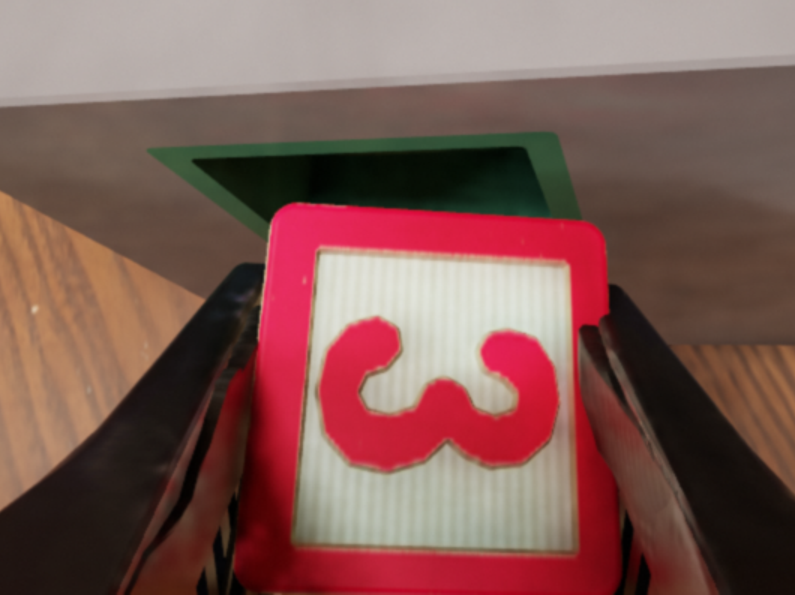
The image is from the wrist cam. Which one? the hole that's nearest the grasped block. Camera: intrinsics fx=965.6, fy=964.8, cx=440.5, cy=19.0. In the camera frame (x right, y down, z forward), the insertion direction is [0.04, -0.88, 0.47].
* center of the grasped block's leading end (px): (424, 252)

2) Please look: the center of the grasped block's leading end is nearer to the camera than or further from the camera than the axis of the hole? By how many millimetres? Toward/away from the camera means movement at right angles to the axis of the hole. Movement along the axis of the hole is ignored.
nearer, 11 mm

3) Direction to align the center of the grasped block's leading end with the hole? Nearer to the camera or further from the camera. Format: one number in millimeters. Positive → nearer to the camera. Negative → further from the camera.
-11

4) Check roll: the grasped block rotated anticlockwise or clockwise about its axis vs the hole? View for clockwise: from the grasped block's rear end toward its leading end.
clockwise
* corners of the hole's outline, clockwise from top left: (187, 159), (525, 146), (563, 247), (303, 251)
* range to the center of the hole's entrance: 11.5 cm

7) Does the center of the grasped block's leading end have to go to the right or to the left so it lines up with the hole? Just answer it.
left

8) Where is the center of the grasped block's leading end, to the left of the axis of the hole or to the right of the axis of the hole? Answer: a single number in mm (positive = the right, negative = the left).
3
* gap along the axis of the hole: 8 mm

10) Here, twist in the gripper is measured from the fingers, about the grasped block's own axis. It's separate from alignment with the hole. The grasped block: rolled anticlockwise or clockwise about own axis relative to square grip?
clockwise

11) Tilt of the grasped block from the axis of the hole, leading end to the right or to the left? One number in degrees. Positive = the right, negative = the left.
-1
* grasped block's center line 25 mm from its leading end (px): (414, 528)
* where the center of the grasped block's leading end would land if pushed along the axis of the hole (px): (428, 177)
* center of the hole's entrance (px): (395, 207)
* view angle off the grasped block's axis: 76°

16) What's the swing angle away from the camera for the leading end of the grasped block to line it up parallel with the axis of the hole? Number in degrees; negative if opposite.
1

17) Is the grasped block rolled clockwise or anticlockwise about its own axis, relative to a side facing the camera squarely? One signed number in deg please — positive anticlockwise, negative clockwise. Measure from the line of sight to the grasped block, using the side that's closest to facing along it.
-6
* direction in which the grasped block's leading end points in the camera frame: [0.03, -0.88, 0.47]
